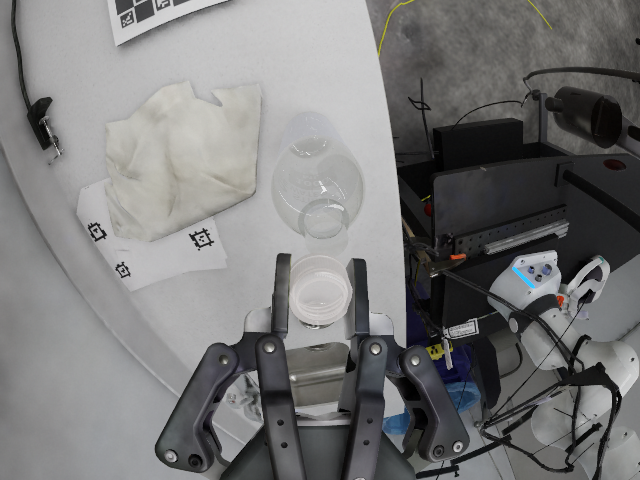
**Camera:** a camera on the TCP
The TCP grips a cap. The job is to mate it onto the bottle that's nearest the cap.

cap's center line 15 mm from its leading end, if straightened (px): (319, 300)

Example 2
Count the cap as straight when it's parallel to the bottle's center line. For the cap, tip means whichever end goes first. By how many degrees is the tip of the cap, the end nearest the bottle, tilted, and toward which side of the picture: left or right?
3° to the left
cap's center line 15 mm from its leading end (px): (320, 295)
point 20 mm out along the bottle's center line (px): (327, 242)

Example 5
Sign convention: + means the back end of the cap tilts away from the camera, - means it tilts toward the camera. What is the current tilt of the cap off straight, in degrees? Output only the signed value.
-10

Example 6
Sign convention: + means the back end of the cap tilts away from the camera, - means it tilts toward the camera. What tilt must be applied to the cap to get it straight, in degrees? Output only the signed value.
+10
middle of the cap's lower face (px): (317, 279)
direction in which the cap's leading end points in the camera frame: [-0.09, -0.37, 0.92]
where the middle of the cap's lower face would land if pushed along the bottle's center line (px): (314, 243)
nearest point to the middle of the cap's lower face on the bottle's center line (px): (329, 258)
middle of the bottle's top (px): (324, 223)

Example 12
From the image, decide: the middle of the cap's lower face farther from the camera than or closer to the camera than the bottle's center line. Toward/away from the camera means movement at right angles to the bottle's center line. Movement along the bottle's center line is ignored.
farther

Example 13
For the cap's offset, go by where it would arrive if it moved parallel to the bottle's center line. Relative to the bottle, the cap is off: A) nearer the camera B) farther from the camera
B
